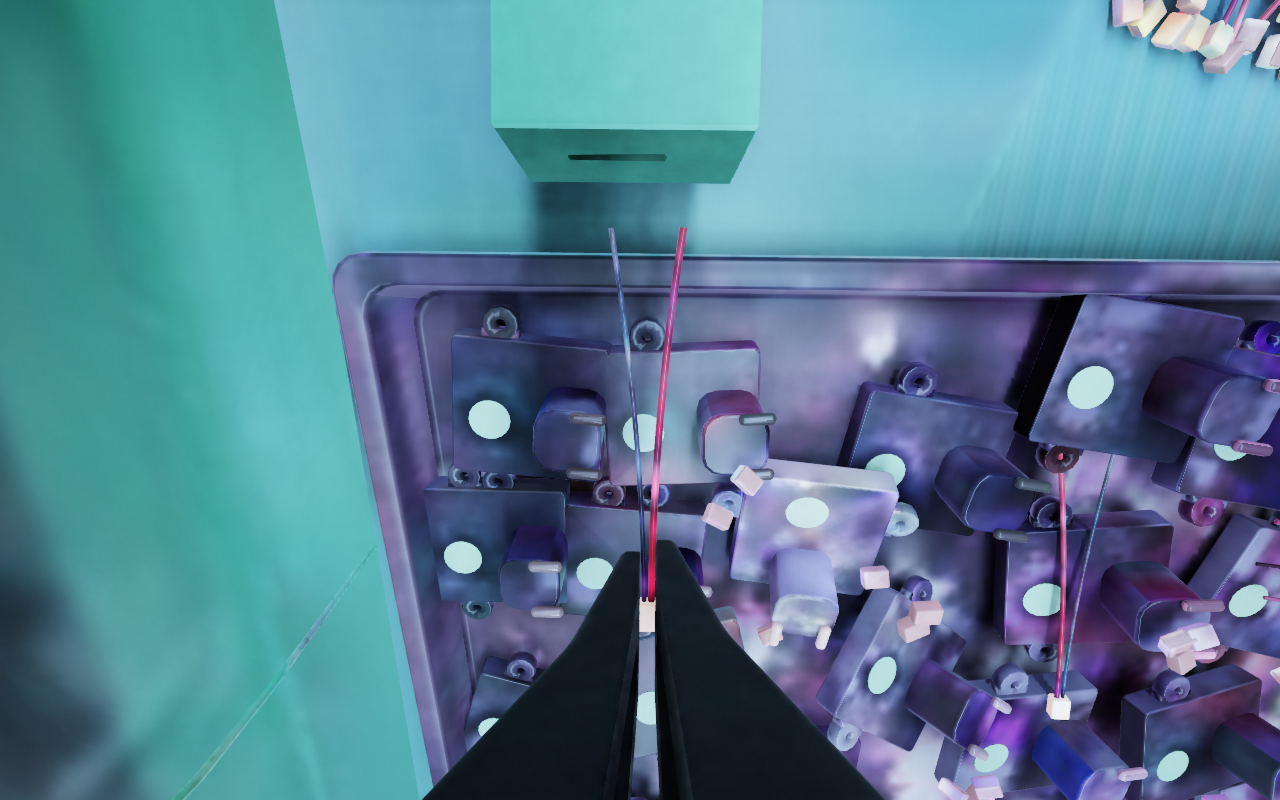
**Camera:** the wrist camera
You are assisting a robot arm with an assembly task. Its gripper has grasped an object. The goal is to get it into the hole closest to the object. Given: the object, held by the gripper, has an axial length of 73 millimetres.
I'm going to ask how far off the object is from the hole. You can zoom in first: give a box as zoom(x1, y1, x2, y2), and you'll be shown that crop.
zoom(420, 70, 920, 570)
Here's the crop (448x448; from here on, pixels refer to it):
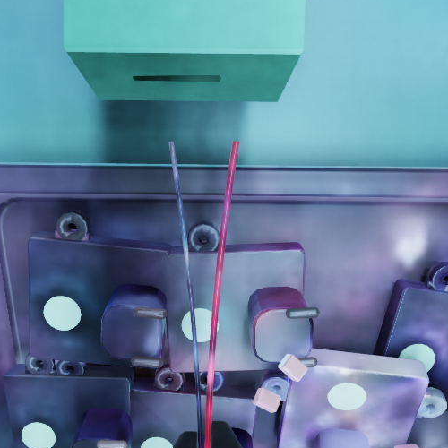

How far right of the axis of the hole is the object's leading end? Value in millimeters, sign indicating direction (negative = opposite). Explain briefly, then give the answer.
Leading end at (204, 140), hole at (176, 78)
Gap along the axis ≈ 9.1 mm
Pushed straight in, it lands at (204, 87)
Its miss has a component of 28.2 px right
Scale that way ≈ 5.82 px/mm
Offset = 28.2 / 5.82 = 4.8 mm
Final answer: 4.8

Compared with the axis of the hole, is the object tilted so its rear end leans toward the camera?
no

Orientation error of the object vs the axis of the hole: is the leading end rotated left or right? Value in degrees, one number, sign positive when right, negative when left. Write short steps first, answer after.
Leading end at (204, 140)
50 mm back along its center line: (202, 400)
If it were straight, that would be at (199, 416)
The difference has a component of 3.2 px right
At about 5.19 px/mm, that's 3.2 / 5.19 = 0.6 mm
Its rear end leans asin(0.6 / 50) = 1° that way, so its leading end points left
Final answer: -1

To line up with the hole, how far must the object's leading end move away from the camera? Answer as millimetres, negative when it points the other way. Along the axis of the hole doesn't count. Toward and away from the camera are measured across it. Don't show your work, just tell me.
-4.9

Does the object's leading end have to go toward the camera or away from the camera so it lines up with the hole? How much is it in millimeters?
toward, 4.9 mm
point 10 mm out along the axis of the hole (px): (176, 139)
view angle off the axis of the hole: 73 degrees
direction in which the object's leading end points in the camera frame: [0.00, -0.97, -0.25]
